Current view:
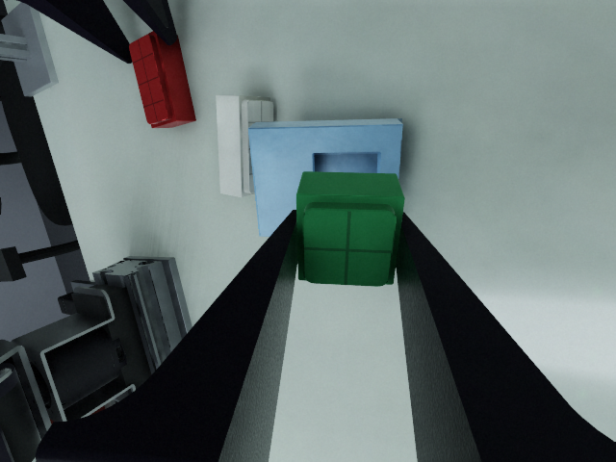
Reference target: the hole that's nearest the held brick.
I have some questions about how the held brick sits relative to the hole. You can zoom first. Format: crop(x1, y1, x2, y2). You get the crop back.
crop(260, 80, 510, 330)
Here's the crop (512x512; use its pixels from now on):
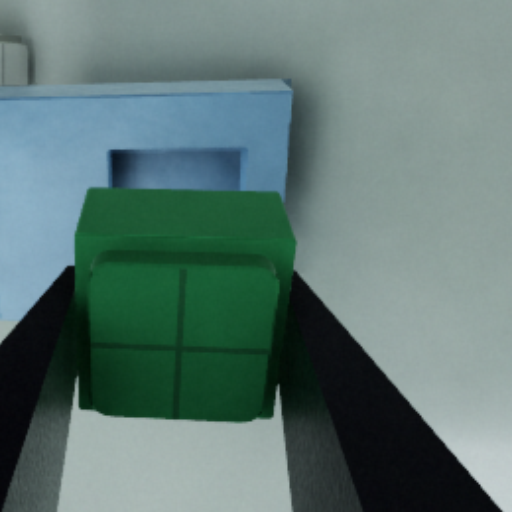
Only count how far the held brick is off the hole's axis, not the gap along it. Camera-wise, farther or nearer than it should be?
Nearer
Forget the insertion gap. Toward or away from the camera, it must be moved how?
Away from the camera
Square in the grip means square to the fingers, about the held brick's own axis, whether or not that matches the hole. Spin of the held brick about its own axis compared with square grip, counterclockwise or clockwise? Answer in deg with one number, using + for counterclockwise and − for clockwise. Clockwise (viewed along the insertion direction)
-1
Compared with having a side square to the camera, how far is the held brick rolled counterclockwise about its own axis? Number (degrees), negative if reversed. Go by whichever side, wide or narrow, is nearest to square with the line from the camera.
-3
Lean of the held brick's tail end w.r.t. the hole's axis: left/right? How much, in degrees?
Left, 1°
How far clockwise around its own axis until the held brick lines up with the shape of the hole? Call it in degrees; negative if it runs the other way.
-2
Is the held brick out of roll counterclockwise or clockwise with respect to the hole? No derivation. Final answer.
Clockwise
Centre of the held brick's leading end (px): (178, 275)
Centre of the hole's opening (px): (176, 215)
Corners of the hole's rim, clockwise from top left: (106, 149), (248, 147), (241, 277), (110, 278)
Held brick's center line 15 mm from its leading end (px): (178, 318)
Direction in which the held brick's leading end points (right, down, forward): [0.09, -0.48, 0.87]
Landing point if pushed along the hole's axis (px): (172, 179)
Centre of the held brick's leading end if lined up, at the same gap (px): (183, 324)
